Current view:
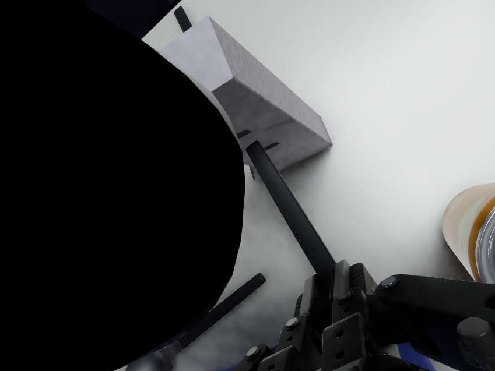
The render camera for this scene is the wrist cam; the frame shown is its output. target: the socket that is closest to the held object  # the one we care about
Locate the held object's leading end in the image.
(251, 144)
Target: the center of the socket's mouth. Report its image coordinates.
(237, 136)
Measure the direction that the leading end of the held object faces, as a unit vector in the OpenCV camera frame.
[-0.49, -0.85, 0.17]
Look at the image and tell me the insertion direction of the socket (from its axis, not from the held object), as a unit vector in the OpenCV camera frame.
[-0.36, -0.92, 0.14]
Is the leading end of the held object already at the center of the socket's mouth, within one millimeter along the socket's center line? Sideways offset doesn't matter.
no
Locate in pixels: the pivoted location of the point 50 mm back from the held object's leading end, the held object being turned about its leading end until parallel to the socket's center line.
(286, 231)
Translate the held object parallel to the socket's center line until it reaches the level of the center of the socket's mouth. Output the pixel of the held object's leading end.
(247, 134)
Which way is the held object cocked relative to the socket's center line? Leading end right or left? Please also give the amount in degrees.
left, 8°
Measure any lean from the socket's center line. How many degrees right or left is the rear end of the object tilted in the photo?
8° right.
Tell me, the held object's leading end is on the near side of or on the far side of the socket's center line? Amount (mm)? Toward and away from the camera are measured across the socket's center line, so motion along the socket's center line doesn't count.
far side, 3.7 mm
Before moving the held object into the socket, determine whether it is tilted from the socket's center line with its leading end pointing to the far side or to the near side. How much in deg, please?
far side, 2°
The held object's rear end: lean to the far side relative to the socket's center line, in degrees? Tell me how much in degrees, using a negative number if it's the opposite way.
-2
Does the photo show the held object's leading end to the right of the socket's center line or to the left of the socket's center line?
right
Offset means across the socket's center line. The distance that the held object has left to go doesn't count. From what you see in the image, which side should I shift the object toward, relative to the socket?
The left
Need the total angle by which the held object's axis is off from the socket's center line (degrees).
9°
